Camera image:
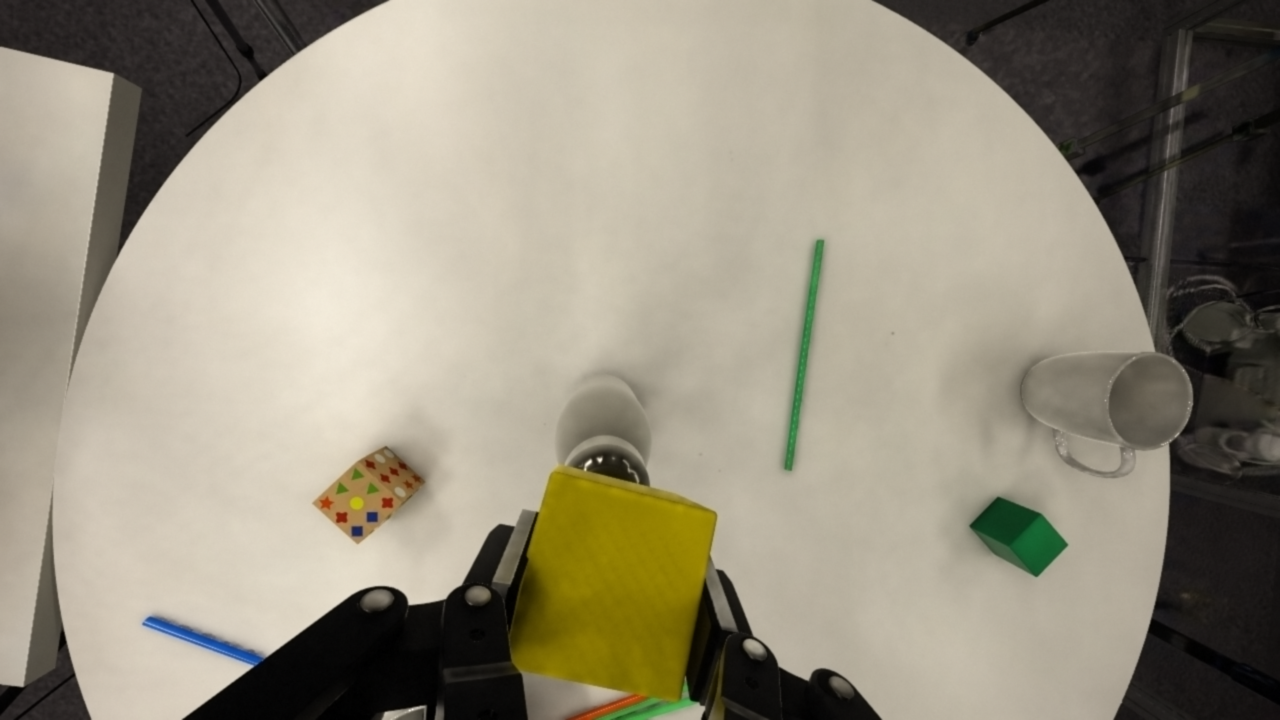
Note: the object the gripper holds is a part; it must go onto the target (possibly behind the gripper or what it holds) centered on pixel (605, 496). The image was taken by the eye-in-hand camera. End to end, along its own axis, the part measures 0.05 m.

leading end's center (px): [602, 543]
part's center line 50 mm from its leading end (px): [614, 584]
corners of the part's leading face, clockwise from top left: [557, 463], [677, 493], [648, 627], [518, 598]
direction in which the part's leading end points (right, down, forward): [-0.15, 0.20, 0.97]
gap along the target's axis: 30 mm
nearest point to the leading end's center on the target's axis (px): [606, 525]
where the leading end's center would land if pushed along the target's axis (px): [601, 511]
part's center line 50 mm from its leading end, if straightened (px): [603, 633]
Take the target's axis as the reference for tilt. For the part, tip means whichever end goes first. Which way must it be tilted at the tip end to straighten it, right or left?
right
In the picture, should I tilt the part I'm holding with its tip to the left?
No
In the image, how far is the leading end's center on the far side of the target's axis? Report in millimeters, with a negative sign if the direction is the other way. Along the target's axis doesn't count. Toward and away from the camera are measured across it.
7
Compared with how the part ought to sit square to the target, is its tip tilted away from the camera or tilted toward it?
Away from the camera
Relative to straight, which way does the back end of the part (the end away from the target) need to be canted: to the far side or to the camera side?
Far side
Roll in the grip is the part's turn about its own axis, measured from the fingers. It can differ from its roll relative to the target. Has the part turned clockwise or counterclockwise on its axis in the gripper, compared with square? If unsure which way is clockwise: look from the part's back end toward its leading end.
clockwise
